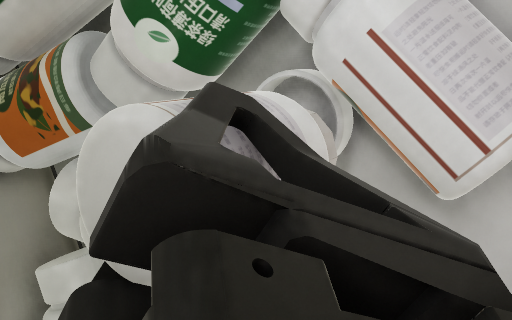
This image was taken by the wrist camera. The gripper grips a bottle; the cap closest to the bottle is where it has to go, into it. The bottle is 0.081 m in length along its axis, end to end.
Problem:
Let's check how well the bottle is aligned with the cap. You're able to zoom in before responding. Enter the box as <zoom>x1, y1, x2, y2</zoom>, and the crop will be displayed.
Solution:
<zoom>190, 20, 450, 280</zoom>
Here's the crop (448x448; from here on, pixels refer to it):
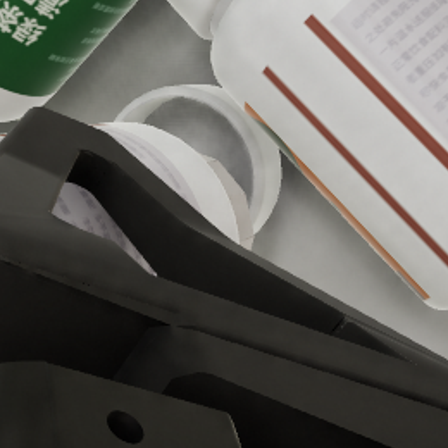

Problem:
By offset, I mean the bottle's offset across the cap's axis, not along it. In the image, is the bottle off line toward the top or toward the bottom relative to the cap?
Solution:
Toward the bottom

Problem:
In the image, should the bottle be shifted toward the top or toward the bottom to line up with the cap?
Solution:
Toward the top

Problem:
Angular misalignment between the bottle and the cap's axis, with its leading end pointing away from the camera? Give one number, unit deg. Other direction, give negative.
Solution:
-4

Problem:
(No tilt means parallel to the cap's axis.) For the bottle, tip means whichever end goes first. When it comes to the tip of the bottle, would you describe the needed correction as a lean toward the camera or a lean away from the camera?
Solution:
Away

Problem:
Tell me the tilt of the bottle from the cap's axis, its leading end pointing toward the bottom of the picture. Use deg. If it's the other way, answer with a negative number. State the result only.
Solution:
4

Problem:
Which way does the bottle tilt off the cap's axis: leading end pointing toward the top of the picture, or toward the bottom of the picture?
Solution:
Down
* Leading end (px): (180, 227)
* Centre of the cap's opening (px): (175, 177)
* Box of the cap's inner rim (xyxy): [104, 96, 252, 256]
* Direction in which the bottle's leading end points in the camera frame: [0.55, -0.16, 0.82]
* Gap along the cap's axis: 9 mm
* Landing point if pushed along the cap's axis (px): (197, 220)
